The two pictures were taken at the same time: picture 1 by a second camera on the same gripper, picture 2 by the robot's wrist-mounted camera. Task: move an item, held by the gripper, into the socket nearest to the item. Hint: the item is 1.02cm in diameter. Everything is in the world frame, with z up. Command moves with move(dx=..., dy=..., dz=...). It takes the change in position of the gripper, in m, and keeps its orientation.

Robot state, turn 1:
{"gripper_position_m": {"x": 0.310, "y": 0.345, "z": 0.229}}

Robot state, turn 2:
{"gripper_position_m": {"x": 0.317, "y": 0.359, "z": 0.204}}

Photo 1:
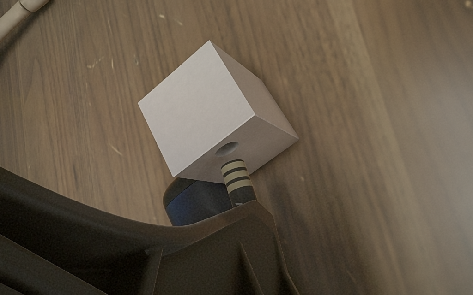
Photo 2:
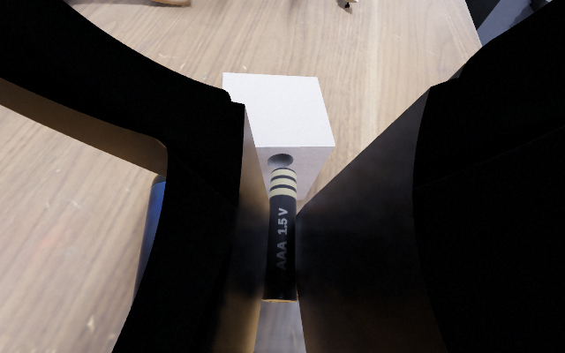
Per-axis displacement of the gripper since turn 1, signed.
{"x": 0.007, "y": 0.014, "z": -0.025}
